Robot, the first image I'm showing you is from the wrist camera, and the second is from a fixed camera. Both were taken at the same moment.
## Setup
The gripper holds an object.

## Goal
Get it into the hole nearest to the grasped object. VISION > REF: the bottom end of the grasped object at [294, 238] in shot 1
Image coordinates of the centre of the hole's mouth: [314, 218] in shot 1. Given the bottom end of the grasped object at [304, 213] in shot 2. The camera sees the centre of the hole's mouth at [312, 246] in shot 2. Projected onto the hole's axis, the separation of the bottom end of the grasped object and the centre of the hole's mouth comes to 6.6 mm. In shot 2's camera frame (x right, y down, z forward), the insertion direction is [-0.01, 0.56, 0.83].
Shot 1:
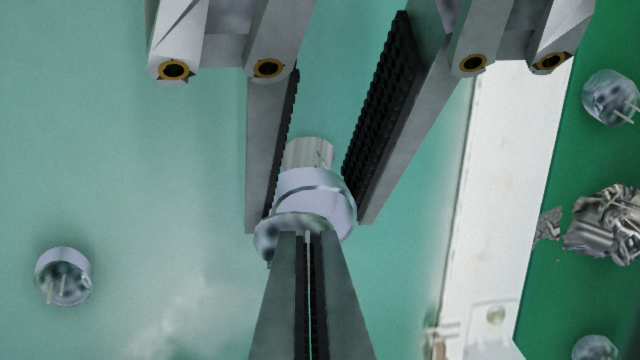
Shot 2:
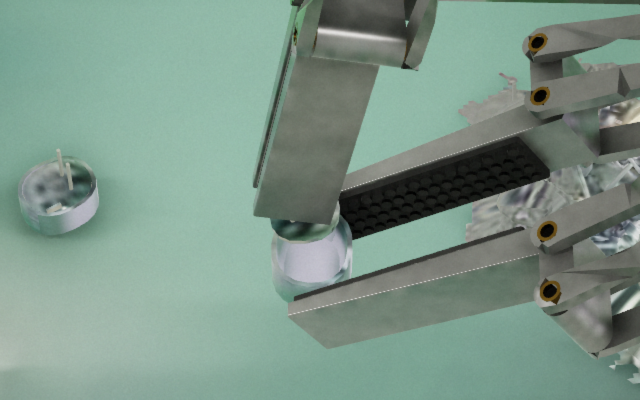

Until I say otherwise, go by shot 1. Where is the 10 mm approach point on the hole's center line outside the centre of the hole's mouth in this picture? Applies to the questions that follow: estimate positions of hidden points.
[321, 236]
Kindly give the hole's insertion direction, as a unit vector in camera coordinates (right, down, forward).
[-0.22, -0.45, 0.87]
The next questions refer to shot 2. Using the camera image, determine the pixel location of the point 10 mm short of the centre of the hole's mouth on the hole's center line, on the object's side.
[312, 227]
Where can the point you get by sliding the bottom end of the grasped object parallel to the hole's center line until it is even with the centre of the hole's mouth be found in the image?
[304, 225]
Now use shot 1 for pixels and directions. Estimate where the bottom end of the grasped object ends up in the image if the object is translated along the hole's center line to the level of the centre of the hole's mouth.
[290, 226]
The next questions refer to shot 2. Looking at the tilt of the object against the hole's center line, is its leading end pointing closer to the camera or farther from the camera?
closer
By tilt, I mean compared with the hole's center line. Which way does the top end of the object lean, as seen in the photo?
Left
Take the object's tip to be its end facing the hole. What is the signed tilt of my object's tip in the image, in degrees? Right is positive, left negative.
8°
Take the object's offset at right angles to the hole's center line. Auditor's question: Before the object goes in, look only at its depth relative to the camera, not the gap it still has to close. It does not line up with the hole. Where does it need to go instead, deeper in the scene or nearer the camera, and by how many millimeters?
Nearer the camera, 7.0 mm
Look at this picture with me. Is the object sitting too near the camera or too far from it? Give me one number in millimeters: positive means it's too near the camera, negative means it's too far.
-7.0 mm
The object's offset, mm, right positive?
-2.1 mm
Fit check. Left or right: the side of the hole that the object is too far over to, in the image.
Left
